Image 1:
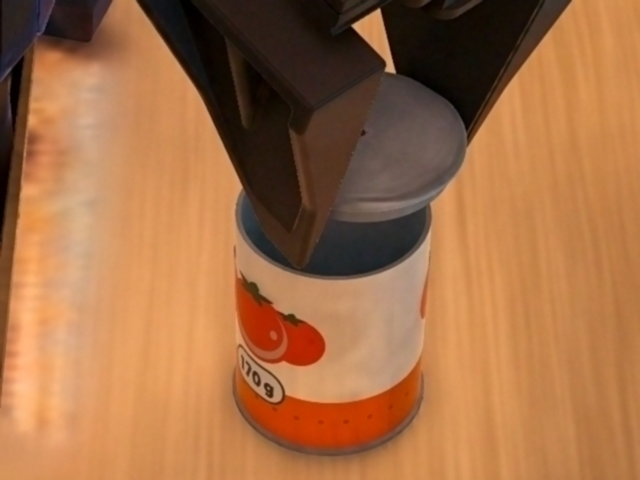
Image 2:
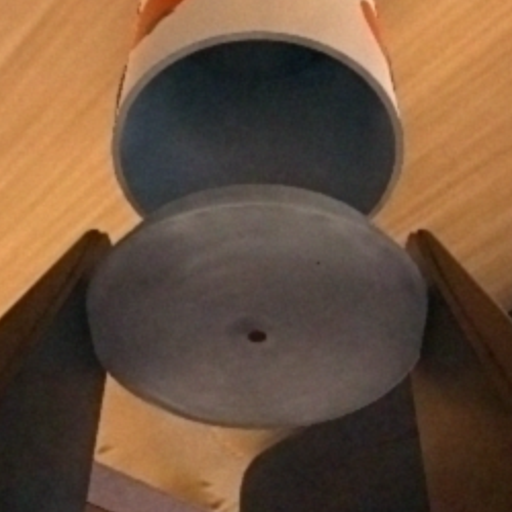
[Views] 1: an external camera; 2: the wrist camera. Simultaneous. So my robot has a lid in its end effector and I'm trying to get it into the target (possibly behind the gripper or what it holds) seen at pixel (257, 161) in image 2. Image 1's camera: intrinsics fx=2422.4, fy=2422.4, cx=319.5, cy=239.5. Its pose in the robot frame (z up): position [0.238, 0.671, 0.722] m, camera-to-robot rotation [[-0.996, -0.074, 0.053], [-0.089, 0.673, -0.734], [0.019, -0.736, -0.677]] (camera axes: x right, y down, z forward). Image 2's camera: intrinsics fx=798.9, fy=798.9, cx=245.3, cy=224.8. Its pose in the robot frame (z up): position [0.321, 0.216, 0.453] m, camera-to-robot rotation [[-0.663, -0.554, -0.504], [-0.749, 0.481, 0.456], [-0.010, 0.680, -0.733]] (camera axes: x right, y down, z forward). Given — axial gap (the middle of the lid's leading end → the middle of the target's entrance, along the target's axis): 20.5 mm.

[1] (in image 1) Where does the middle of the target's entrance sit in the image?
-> (333, 212)
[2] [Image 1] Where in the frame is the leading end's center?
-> (359, 159)
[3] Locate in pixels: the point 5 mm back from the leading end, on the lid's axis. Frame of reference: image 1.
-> (360, 142)
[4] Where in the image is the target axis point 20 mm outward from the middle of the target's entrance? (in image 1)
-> (335, 144)
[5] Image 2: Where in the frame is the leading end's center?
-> (256, 295)
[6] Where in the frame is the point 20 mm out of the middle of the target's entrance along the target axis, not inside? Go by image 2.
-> (257, 254)
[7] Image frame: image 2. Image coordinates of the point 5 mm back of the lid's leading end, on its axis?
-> (256, 322)
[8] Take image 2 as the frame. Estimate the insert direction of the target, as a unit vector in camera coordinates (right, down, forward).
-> [0.01, -0.68, 0.73]
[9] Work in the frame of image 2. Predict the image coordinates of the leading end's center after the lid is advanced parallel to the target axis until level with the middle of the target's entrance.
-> (256, 199)
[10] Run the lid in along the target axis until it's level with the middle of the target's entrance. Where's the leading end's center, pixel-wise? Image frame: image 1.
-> (356, 229)
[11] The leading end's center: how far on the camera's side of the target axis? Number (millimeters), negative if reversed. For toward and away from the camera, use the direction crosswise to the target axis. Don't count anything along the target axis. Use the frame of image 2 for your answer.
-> -7.5
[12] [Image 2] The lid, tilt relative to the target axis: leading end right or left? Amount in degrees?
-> 0°
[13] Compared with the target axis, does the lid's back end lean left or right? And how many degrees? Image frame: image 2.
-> 0°
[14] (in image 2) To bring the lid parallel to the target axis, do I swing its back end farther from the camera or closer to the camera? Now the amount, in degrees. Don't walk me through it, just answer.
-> 0°
